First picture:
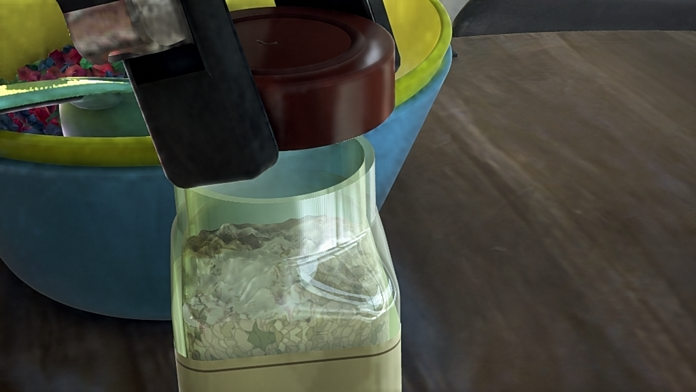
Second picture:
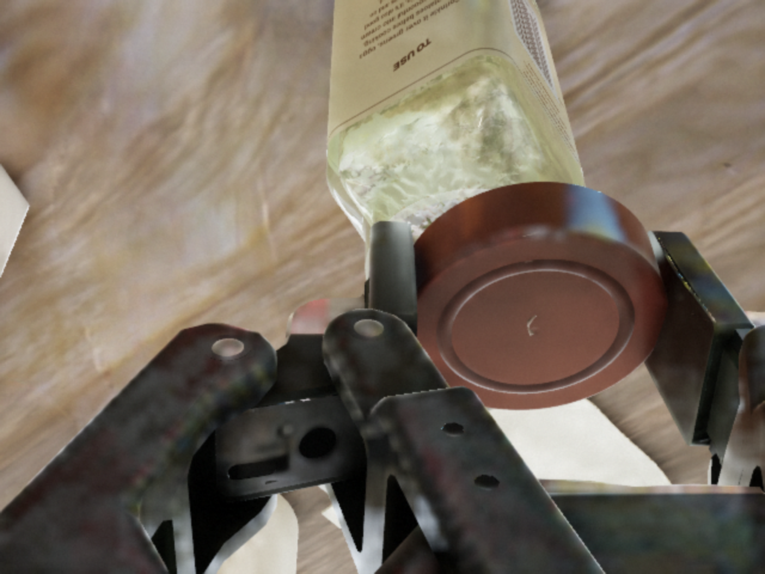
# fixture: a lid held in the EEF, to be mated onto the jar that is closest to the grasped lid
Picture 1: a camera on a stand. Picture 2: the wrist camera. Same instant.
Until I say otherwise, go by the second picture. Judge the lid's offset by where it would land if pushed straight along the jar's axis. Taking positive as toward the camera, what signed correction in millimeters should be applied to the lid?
-1.9 mm

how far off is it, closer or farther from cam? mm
closer, 1.9 mm

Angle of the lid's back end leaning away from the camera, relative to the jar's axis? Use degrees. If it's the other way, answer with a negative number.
0

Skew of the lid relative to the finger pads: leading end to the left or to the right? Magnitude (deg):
0°
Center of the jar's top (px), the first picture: [273, 157]
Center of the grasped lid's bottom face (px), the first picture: [279, 103]
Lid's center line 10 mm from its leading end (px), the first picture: [276, 54]
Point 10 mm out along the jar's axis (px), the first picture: [270, 108]
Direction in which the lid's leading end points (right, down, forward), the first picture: [0.02, 0.89, 0.46]
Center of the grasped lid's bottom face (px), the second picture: [526, 279]
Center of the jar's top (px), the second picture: [467, 268]
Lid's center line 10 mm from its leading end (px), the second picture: [532, 321]
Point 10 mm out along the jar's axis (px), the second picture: [472, 307]
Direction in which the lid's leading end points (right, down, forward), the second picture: [-0.01, -0.71, 0.70]
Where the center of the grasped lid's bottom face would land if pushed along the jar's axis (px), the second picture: [521, 253]
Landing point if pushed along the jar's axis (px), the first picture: [281, 135]

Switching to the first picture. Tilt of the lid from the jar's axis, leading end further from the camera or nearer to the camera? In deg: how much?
0°

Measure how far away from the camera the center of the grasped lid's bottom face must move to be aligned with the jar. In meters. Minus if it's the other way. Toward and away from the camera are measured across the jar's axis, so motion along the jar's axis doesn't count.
-0.0102
